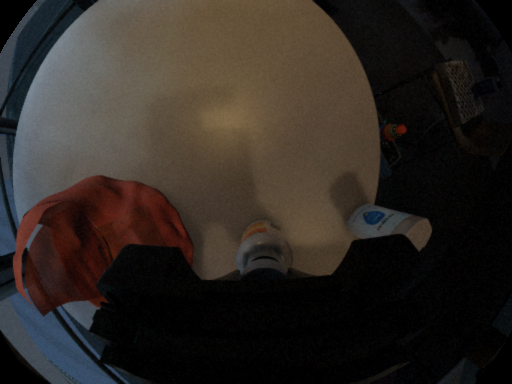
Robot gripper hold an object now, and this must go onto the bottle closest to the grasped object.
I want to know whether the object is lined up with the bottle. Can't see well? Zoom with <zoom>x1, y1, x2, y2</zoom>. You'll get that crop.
<zoom>210, 220, 310, 320</zoom>
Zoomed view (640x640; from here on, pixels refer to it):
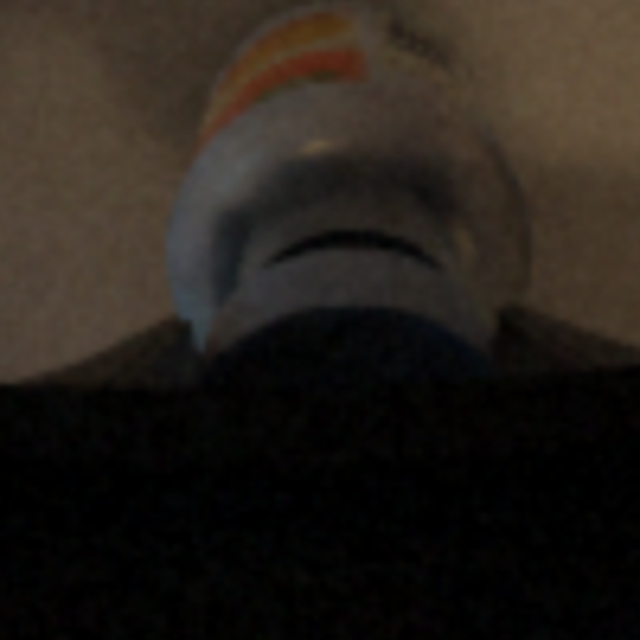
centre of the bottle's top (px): (351, 334)
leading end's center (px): (349, 370)
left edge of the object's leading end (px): (204, 371)
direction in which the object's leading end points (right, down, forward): [0.03, -0.19, 0.98]
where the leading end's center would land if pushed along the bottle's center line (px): (349, 350)
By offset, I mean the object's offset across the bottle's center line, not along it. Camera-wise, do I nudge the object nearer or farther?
nearer
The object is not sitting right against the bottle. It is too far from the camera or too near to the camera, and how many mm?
Too far from the camera, by 2.5 mm.
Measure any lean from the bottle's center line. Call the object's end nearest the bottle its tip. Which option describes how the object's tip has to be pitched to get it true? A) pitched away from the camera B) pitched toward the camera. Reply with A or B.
A
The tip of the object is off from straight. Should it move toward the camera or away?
away
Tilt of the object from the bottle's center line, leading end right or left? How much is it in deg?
0 degrees
